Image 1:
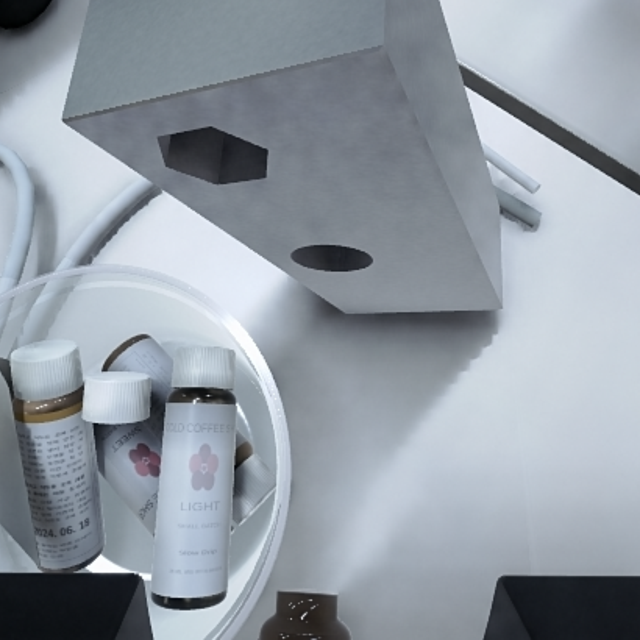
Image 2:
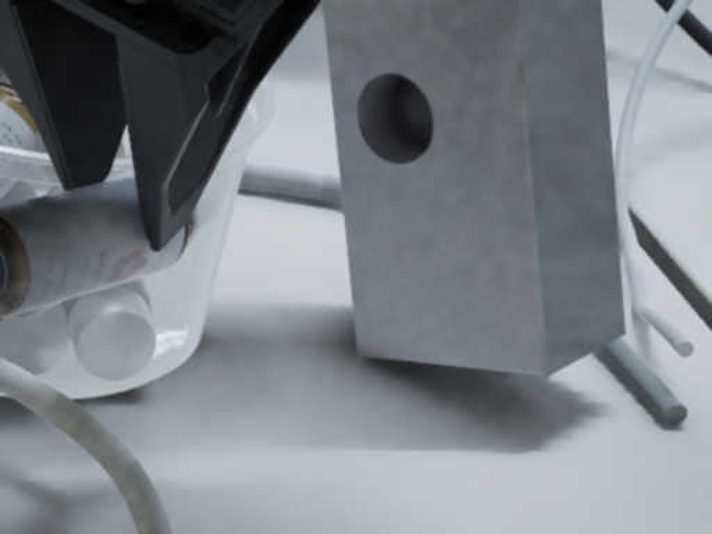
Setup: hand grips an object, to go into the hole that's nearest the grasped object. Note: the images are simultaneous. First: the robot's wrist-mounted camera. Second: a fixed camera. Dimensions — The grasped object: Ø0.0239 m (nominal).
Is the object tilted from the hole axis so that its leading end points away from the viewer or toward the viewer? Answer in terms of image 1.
away
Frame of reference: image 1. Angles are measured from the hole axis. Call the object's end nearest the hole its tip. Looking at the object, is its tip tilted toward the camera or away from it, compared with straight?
away
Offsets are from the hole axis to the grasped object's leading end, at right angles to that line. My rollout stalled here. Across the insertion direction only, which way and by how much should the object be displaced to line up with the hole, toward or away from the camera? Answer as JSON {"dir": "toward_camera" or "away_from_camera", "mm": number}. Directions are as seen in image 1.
{"dir": "toward_camera", "mm": 6.2}
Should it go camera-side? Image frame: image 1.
Yes.
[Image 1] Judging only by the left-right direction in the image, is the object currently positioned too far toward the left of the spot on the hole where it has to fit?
Yes
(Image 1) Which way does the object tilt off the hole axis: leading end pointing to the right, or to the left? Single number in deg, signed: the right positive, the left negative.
-1
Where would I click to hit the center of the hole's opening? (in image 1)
[331, 259]
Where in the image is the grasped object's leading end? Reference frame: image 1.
[307, 592]
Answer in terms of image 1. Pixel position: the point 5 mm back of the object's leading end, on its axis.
[306, 614]
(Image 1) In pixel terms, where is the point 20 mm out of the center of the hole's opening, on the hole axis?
[327, 324]
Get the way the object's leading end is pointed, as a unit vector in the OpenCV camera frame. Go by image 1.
[0.06, -0.92, 0.39]
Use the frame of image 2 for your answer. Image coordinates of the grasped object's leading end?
[171, 217]
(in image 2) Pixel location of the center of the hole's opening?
[394, 118]
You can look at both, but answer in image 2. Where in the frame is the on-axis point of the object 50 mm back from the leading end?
[36, 252]
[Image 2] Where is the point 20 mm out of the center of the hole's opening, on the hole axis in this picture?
[350, 134]
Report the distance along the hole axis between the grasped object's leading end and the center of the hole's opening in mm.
89.9 mm
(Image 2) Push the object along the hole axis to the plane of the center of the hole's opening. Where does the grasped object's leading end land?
[387, 138]
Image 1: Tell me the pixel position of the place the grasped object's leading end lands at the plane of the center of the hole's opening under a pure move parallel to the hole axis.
[329, 265]
